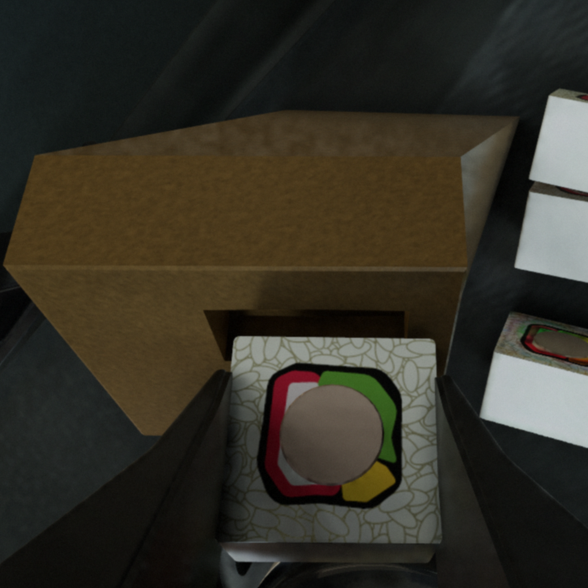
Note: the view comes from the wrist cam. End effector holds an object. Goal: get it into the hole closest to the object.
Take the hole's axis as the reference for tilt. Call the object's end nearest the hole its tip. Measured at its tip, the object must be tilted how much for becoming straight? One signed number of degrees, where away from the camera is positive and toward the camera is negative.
+2°
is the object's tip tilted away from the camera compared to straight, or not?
no
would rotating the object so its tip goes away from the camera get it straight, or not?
yes
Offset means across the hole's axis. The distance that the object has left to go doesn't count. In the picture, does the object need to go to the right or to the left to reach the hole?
It needs to go to the left.
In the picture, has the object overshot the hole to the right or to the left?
It has overshot to the right.
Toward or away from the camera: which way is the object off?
Toward the camera
